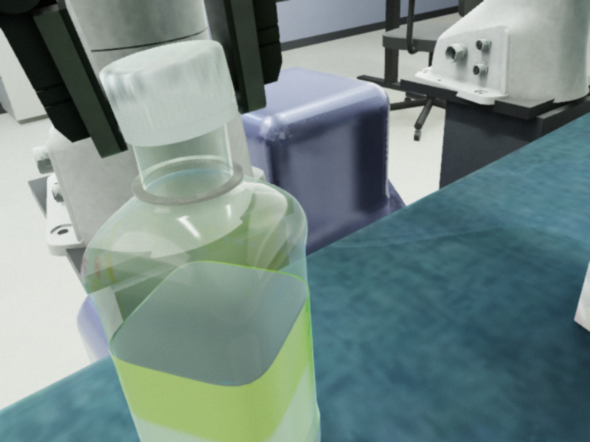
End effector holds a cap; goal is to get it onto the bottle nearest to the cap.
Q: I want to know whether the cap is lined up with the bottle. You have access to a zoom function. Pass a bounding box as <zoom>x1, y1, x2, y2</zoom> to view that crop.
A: <zoom>40, 10, 300, 270</zoom>
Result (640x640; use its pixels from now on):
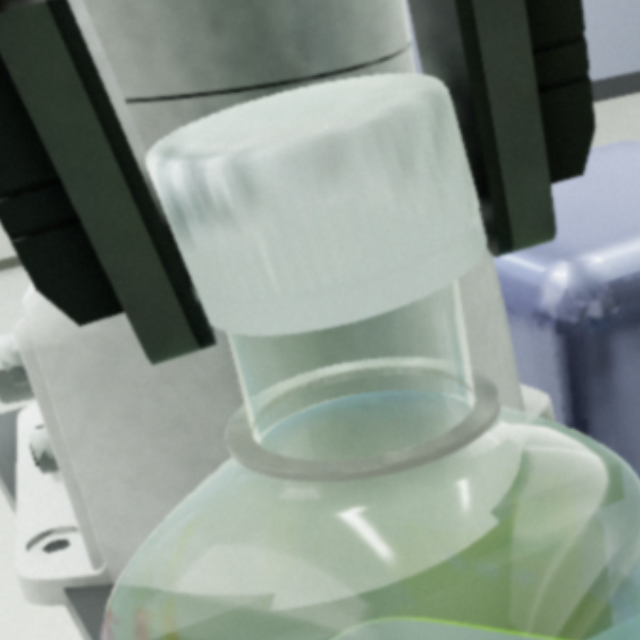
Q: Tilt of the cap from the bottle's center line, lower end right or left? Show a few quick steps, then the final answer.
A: Lower end at [346, 273]
10 mm back along its center line: [318, 185]
If it were straight, that would be at [329, 183]
The difference has a component of 11.4 px left
At about 9.6 px/mm, that's 11.4 / 9.6 = 1.2 mm
Its top leans asin(1.2 / 10) = 7° that way, so its lower end points right
Final answer: right
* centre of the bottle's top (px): [364, 408]
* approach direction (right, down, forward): [0.07, 0.87, 0.50]
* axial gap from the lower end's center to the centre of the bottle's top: 16.3 mm
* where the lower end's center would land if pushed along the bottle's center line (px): [371, 408]
